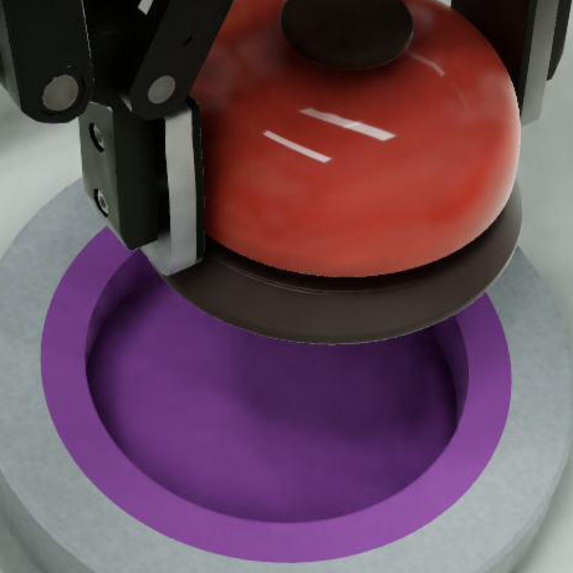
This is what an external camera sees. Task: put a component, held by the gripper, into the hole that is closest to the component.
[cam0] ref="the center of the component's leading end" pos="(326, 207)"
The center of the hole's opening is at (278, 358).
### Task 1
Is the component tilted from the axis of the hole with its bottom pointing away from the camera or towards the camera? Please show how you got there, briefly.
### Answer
If it were straight, the component would be seen about 39° from end-on
It's seen about 46° from end-on
Its upper end leans 46 - 39 = 7° away from the camera, so its bottom points towards the camera
So: Towards
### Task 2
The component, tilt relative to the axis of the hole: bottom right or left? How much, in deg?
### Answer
Right, 4 degrees
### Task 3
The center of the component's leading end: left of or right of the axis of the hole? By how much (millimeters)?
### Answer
Right, 3.8 mm
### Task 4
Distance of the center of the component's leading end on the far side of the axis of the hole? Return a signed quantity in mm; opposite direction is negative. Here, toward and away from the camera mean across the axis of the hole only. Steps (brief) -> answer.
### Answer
Bottom at (326, 207), hole at (278, 358)
Gap along the axis ≈ 28.1 mm
Pushed straight in, it lands at (309, 297)
Its miss has a component of 65.3 px away from the camera
Scale that way ≈ 4.2 px/mm
Offset = 65.3 / 4.2 = 15.5 mm
So: 15.5
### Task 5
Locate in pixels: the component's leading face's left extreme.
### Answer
(134, 181)
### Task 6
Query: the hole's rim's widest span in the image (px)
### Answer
384 px
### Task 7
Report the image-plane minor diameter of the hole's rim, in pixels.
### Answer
312 px
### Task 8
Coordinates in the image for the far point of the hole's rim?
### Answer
(306, 210)
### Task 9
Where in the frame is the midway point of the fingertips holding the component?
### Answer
(331, 203)
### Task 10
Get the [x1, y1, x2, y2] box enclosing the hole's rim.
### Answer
[85, 207, 468, 522]
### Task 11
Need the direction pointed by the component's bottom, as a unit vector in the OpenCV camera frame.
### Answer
[-0.04, 0.68, 0.74]
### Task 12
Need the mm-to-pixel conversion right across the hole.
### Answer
5.2
